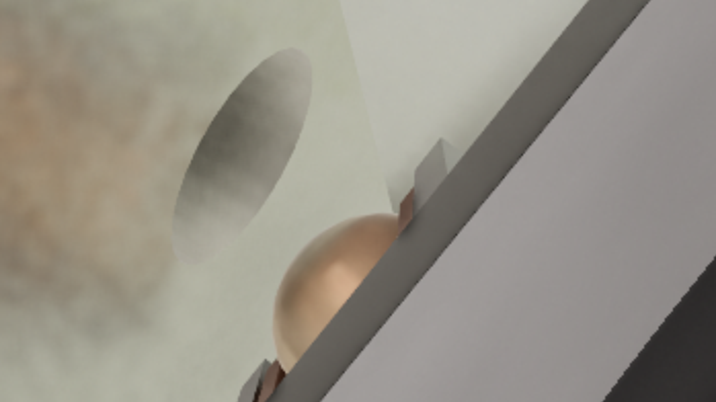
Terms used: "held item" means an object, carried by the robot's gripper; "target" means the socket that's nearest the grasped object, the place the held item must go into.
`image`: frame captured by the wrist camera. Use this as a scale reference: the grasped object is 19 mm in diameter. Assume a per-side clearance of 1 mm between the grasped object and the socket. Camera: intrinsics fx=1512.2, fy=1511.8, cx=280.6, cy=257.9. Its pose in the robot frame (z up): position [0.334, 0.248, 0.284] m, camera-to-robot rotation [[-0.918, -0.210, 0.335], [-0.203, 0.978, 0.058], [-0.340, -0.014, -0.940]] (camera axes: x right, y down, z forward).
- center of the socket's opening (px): (244, 158)
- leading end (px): (306, 250)
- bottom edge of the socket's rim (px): (184, 264)
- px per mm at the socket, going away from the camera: 4.1
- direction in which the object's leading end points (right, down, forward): [-0.68, -0.66, 0.31]
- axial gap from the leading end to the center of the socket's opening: 7 mm
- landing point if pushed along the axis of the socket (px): (241, 213)
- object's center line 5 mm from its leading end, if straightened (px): (354, 278)

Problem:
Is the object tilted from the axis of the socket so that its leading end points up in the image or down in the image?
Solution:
up

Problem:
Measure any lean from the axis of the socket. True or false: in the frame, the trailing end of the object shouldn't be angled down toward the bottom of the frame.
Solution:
True

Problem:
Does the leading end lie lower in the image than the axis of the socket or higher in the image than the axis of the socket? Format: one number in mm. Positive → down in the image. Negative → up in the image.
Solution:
4

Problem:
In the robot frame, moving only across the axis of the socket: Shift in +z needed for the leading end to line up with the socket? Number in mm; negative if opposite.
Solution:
6

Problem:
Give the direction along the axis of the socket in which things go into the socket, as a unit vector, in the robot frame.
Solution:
[0.96, -0.28, 0.00]

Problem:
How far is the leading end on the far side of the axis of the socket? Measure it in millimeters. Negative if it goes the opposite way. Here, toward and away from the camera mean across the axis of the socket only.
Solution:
6

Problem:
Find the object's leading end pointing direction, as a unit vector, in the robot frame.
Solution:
[0.87, -0.49, -0.05]

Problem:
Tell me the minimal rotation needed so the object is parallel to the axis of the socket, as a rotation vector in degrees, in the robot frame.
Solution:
[-1, -3, 13]
